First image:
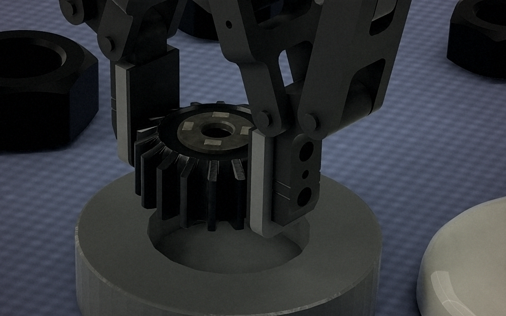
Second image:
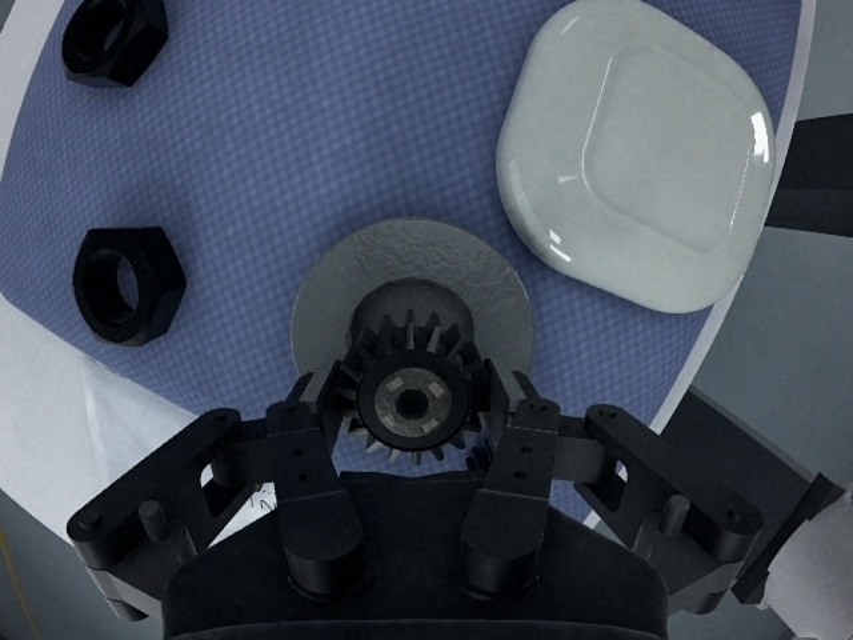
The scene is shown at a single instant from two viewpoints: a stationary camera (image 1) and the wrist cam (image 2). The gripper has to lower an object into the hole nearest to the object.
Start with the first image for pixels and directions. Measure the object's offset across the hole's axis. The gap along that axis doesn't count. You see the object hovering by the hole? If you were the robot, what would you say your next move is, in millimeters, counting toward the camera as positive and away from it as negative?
-5.6 mm
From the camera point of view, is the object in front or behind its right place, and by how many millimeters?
In front, 5.6 mm
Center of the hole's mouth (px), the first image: [229, 228]
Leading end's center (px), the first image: [215, 190]
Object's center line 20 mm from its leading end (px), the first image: [216, 136]
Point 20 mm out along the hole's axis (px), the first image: [230, 176]
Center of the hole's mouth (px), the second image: [412, 344]
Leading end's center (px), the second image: [413, 377]
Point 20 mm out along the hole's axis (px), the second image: [411, 360]
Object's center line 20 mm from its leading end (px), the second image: [413, 401]
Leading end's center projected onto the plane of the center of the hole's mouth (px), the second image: [413, 361]
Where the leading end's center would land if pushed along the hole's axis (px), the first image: [214, 237]
